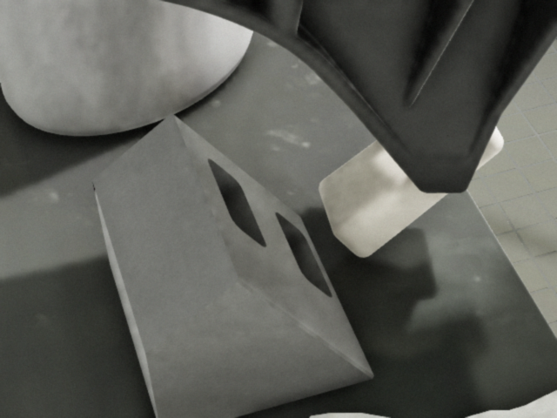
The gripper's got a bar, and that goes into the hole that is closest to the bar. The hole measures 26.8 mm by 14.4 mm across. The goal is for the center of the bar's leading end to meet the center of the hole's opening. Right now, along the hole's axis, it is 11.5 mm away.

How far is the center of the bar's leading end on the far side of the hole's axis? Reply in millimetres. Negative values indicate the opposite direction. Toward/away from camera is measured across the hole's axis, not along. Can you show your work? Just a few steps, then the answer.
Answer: Leading end at (336,223), hole at (303,254)
Gap along the axis ≈ 11.5 mm
Pushed straight in, it lands at (302,249)
Its miss has a component of 2.1 px away from the camera
Scale that way ≈ 0.94 px/mm
Offset = 2.1 / 0.94 = 2.2 mm
So: +2.2

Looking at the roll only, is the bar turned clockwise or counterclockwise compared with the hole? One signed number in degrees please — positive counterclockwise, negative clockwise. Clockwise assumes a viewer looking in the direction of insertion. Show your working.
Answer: Across its leading end, its midline runs from (321,209) to (350,237)
Matched to the hole, that would run from (323,212) to (349,234)
So it's rolled about 13° clockwise
So: -13

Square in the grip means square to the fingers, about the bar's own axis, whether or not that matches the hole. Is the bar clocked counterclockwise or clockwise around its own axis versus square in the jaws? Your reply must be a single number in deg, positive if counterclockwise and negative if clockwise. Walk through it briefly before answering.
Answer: Across its leading end, its midline runs from (321,209) to (350,237)
Square in the fingers, that would run from (322,211) to (349,235)
So it's rolled about 9° clockwise
So: -9
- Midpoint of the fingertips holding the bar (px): (425,159)
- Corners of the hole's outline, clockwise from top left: (272,208), (303,233), (335,301), (303,277)
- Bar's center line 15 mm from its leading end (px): (381,188)
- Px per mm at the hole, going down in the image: 3.8
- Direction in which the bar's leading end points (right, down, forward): [-0.76, 0.60, 0.24]
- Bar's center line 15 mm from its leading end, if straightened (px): (381,188)
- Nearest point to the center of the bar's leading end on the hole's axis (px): (337,228)
